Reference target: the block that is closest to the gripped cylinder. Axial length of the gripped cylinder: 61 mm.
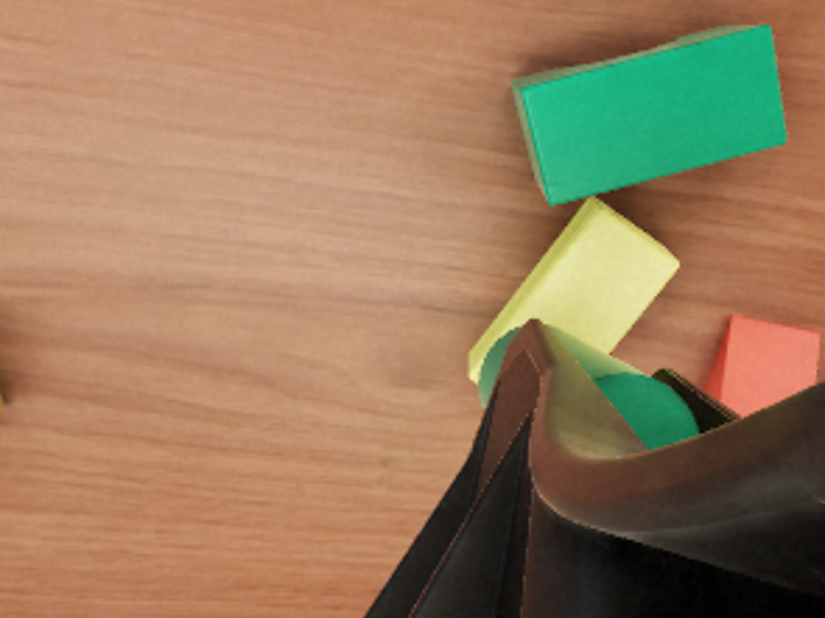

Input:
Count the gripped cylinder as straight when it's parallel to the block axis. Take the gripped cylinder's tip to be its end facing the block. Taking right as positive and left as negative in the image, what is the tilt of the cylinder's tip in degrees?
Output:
-12°
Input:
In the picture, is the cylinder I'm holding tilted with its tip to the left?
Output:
Yes
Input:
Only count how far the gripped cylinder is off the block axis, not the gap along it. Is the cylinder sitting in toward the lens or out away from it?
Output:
out
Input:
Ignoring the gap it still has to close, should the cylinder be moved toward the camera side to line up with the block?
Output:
Yes
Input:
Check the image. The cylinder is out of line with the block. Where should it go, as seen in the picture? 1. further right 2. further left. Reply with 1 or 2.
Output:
1
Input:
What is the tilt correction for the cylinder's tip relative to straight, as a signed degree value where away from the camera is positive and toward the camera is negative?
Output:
-13°
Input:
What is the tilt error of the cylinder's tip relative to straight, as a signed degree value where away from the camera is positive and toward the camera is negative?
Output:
+13°
